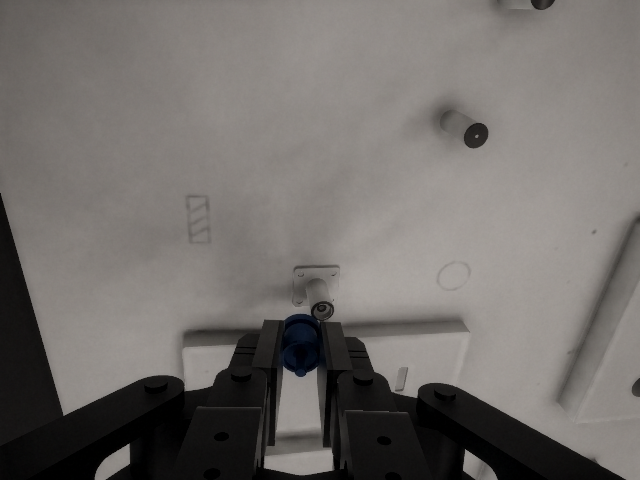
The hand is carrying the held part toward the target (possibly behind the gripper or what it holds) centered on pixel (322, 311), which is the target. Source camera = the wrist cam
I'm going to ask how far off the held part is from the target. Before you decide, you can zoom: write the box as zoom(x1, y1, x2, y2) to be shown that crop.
zoom(210, 250, 340, 380)
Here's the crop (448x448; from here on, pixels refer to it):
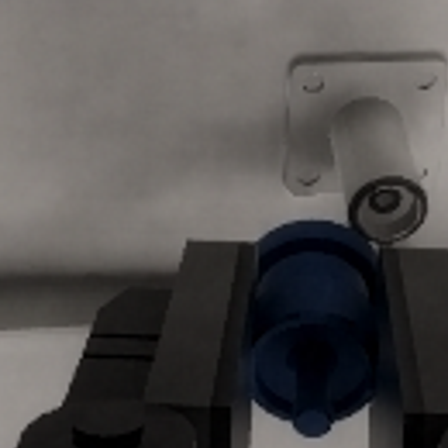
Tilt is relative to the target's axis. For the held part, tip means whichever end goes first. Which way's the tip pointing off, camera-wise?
Away from the camera.
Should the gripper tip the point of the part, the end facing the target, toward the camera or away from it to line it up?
Toward the camera
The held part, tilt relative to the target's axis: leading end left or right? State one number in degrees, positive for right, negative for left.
7
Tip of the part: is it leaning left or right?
Right.
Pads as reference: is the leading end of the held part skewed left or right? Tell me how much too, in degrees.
0°
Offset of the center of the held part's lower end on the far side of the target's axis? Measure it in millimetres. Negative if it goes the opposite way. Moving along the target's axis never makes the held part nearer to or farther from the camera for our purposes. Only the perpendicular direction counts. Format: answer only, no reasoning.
4.2
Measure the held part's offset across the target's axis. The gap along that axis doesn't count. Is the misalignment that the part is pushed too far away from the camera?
Yes
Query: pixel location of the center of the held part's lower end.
(313, 275)
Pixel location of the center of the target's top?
(388, 213)
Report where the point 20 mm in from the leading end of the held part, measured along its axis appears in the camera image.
(309, 406)
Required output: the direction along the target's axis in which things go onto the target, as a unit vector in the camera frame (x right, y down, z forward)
[-0.16, -0.47, 0.87]
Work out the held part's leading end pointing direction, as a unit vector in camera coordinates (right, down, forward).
[-0.02, -0.41, 0.91]
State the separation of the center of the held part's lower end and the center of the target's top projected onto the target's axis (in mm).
1.9 mm
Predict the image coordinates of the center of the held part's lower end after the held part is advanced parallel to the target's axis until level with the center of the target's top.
(310, 264)
